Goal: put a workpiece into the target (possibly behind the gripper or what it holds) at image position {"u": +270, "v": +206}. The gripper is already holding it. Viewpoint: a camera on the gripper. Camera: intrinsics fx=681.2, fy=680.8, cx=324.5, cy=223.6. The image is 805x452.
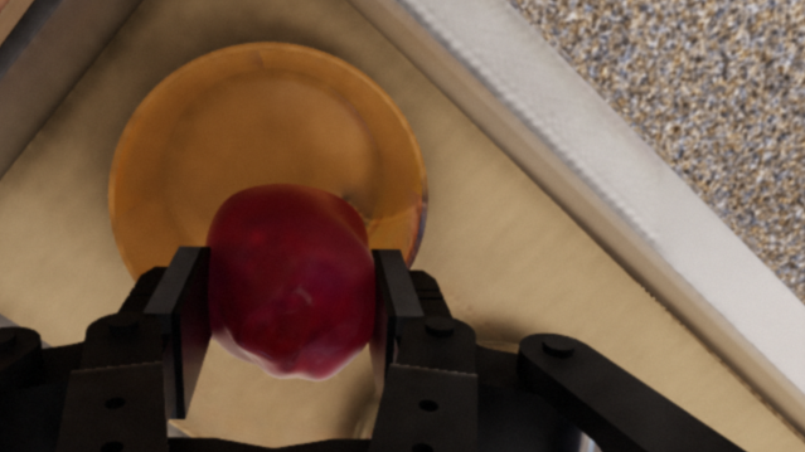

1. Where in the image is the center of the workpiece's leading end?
[285, 255]
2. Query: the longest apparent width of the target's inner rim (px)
304
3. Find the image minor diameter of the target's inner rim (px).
289
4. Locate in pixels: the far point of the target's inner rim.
[270, 344]
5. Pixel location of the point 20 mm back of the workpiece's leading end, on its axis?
[294, 291]
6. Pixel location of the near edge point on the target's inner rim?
[270, 49]
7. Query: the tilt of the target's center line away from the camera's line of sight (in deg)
15.7
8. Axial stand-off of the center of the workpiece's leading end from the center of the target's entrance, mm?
5.9 mm
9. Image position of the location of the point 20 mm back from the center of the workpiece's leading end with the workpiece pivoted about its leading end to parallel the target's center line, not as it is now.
[286, 284]
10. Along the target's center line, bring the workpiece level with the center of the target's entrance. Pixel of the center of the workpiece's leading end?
[285, 247]
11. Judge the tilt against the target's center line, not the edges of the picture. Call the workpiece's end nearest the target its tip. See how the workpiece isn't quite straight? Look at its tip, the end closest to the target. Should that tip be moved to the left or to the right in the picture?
Right
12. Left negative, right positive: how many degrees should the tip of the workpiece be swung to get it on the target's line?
5.4°
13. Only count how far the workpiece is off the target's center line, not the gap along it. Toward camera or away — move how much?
11.1 mm toward the camera.
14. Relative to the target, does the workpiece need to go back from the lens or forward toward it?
Forward toward the lens, 11.1 mm.
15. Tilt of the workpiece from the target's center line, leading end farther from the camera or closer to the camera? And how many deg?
5.3° closer
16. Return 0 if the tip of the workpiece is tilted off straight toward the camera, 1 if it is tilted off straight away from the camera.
0
